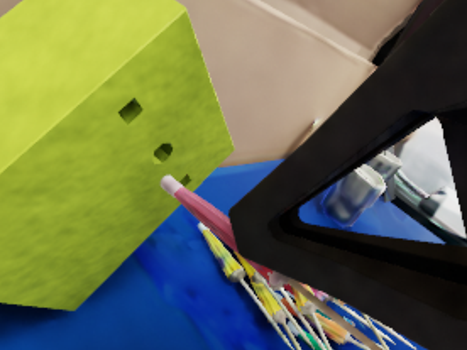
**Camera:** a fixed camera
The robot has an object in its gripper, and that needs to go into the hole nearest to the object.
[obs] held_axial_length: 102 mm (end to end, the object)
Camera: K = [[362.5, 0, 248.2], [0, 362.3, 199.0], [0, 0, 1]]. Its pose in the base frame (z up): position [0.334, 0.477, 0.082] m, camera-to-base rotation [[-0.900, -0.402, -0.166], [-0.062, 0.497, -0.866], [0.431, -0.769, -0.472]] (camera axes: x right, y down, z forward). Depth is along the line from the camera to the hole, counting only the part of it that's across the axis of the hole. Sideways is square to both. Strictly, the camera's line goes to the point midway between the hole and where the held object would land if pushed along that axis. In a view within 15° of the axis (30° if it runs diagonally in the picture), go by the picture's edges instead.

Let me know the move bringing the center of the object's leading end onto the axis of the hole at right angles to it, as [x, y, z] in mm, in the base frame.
[-3.7, -5.8, 3.3]
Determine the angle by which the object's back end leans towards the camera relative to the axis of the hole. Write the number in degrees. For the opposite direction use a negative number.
+3
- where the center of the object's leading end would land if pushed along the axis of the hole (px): (145, 163)
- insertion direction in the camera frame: [-0.72, -0.61, 0.33]
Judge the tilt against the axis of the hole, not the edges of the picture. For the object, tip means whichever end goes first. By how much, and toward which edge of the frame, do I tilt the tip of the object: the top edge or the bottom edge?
3° toward the top edge
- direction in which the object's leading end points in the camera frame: [-0.75, -0.55, 0.38]
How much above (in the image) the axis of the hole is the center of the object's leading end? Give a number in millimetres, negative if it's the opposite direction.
-6.7
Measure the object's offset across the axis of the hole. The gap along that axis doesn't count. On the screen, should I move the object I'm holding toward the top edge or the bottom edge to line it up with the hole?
top
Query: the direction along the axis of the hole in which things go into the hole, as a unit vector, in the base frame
[0.84, -0.54, 0.00]
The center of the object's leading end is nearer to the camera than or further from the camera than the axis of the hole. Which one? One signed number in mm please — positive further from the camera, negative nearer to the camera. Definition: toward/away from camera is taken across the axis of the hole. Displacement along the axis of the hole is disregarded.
-3.6
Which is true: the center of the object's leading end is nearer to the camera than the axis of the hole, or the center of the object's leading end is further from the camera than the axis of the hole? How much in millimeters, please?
3.6 mm nearer
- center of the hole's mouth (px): (162, 153)
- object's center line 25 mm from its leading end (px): (214, 220)
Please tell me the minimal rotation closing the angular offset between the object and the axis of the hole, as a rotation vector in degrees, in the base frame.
[-2, -4, 1]
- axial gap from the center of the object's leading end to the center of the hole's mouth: 10.2 mm
